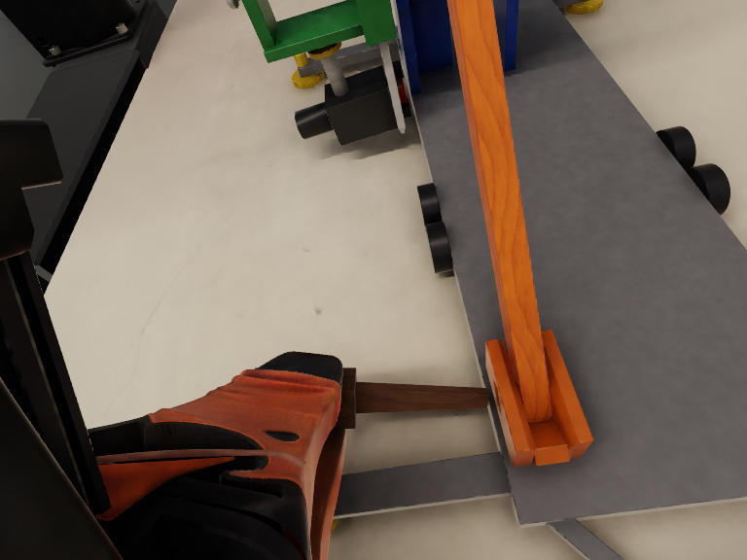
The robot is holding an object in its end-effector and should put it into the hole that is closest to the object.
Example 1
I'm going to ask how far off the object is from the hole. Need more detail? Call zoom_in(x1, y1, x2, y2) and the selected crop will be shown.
zoom_in(380, 330, 520, 470)
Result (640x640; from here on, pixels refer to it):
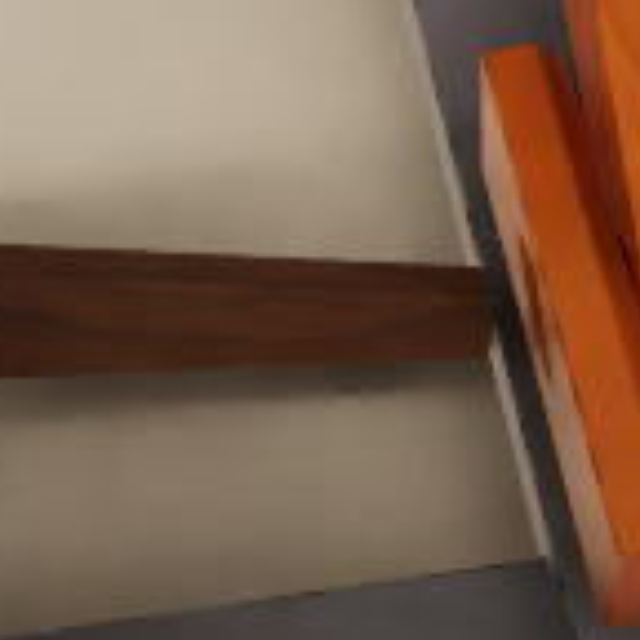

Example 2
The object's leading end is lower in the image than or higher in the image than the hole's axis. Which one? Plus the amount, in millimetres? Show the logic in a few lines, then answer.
Leading end at (487, 312), hole at (536, 307)
Gap along the axis ≈ 3.3 mm
Pushed straight in, it lands at (536, 303)
Its miss has a component of 4.6 px toward the top of the picture
Scale that way ≈ 15.8 px/mm
Offset = 4.6 / 15.8 = 0.3 mm
So: higher, 0.3 mm

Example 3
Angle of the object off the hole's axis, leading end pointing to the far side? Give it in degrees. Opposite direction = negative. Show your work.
If it were straight, the object would be seen about 86° from end-on
It's seen about 77° from end-on
Its back end leans 86 - 77 = 9° to the near side, so its leading end points to the far side
So: 9

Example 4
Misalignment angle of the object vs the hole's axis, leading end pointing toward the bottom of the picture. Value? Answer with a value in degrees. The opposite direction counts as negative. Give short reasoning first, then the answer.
Leading end at (487, 312)
30 mm back along its center line: (37, 311)
If it were straight, that would be at (49, 391)
The difference has a component of 79.1 px toward the top of the picture
At about 15.37 px/mm, that's 79.1 / 15.37 = 5.1 mm
Its back end leans asin(5.1 / 30) = 10° that way, so its leading end points toward the bottom of the picture
So: 10

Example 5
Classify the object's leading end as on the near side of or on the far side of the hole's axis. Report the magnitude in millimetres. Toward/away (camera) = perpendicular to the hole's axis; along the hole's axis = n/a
Hard to tell from this view: probably between 11.0 mm to the near side and 4.0 mm to the far side. A closer look or another angle would help.

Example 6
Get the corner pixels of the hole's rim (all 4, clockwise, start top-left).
(518, 231), (533, 270), (556, 385), (540, 343)

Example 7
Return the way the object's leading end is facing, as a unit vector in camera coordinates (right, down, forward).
[1.00, 0.00, -0.02]
